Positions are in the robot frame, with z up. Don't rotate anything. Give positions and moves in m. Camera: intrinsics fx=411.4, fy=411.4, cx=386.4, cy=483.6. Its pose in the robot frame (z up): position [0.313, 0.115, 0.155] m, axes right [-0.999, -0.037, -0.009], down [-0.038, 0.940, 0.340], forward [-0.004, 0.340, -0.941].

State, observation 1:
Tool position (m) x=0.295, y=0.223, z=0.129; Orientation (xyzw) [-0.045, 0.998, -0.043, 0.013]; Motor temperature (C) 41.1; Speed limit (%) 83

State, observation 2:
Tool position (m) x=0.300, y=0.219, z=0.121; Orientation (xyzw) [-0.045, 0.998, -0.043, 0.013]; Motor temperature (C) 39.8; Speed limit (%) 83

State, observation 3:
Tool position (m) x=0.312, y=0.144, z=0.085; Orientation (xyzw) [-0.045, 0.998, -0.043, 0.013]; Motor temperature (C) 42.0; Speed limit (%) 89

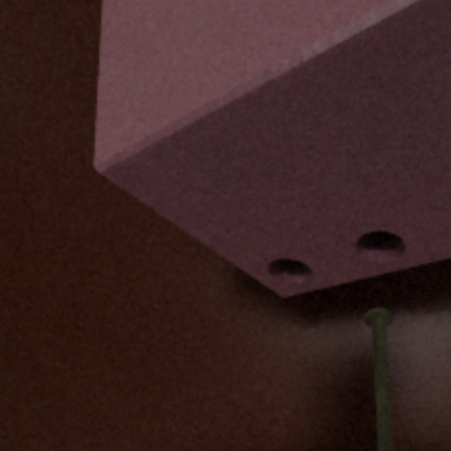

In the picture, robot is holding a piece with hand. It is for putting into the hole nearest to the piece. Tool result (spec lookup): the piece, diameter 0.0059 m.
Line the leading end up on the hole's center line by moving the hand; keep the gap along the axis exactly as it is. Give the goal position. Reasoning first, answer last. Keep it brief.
Now at x=0.312, y=0.144, z=0.085
Move by x=0.000, y=-0.001, z=0.004
x: 0.312 + 0.000 = 0.312
y: 0.144 - 0.001 = 0.143
z: 0.085 + 0.004 = 0.089
Answer: x=0.312, y=0.143, z=0.089

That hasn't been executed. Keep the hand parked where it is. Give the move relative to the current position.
x=0.000, y=0.000, z=0.000

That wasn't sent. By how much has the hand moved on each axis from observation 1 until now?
x=0.017, y=-0.079, z=-0.044
